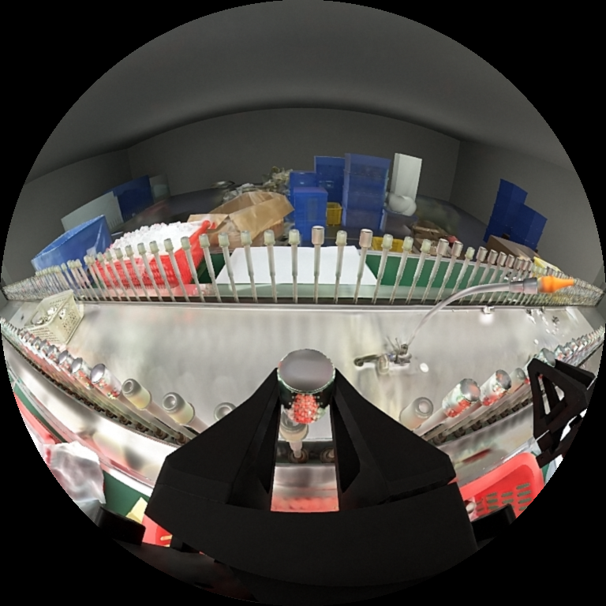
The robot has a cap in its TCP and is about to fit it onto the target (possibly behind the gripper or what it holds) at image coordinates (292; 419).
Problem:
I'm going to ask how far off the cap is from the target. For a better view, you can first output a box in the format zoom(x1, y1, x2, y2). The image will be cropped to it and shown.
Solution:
zoom(240, 340, 360, 460)
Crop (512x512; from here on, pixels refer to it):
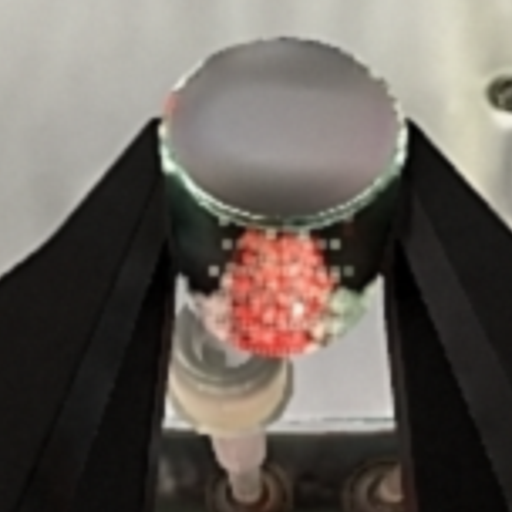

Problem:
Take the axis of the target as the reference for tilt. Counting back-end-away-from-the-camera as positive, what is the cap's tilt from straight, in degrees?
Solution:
7 degrees

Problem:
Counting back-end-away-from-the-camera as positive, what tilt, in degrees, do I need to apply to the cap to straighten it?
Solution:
-7 degrees

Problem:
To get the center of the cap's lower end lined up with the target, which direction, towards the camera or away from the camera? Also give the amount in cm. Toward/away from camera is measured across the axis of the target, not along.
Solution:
0.07 cm away
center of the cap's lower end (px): (279, 267)
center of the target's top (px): (223, 339)
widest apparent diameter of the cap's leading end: 198 px
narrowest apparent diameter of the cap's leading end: 168 px
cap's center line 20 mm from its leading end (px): (281, 186)
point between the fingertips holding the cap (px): (281, 156)
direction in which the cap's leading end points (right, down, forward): [-0.01, 0.82, 0.57]
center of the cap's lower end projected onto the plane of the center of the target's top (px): (275, 341)
